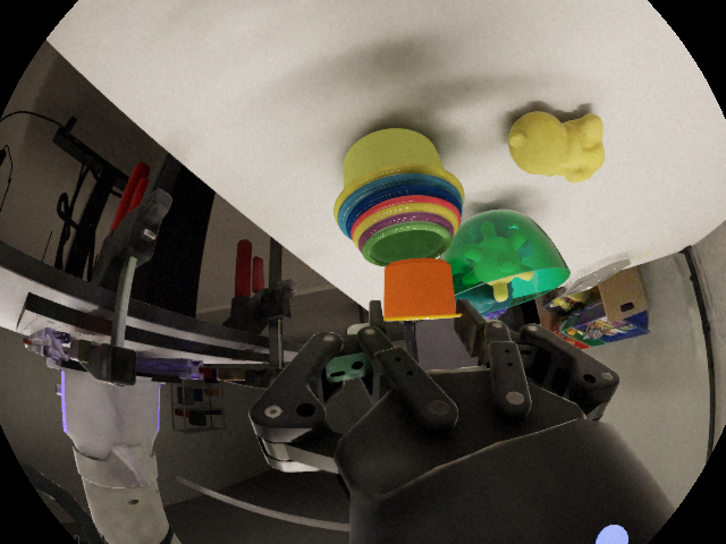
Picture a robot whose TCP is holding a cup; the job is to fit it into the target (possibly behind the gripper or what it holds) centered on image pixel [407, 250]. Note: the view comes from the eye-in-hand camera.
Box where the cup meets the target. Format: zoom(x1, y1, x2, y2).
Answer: zoom(340, 200, 490, 350)
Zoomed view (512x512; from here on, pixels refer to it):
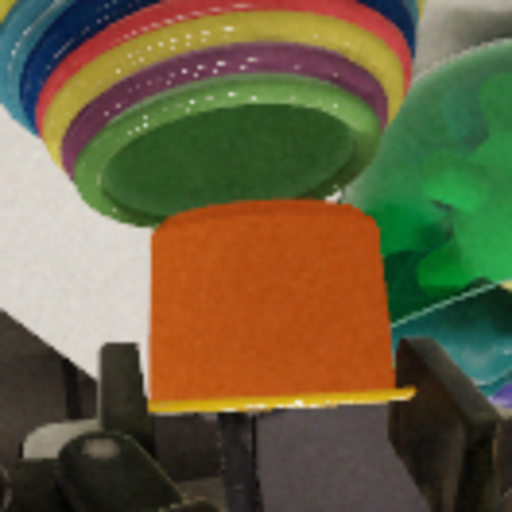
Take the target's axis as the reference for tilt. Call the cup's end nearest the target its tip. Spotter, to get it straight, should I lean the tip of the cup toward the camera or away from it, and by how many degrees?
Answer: Away from the camera, 12°
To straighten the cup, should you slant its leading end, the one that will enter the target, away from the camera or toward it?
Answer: away
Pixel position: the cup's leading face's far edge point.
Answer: (267, 237)
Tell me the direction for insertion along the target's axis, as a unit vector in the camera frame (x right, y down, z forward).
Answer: [-0.09, -0.92, 0.37]
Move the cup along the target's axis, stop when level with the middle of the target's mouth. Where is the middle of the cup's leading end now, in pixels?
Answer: (257, 191)
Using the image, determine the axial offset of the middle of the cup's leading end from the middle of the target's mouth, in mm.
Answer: 5.8
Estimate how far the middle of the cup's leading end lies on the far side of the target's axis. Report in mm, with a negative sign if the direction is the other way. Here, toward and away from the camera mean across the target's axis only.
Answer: +10.4
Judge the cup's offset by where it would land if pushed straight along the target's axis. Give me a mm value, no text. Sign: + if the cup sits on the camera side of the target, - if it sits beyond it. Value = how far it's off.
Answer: -10.4
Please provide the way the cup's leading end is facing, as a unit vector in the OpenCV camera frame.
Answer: [-0.03, -0.99, 0.16]
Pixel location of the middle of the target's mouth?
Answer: (231, 172)
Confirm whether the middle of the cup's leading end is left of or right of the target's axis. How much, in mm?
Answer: 4.1 mm right
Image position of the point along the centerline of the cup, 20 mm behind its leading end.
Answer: (269, 328)
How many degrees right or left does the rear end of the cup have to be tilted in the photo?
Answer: 7° right.
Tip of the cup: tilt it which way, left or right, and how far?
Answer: 7° to the left
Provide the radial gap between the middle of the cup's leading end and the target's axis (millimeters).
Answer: 11.2
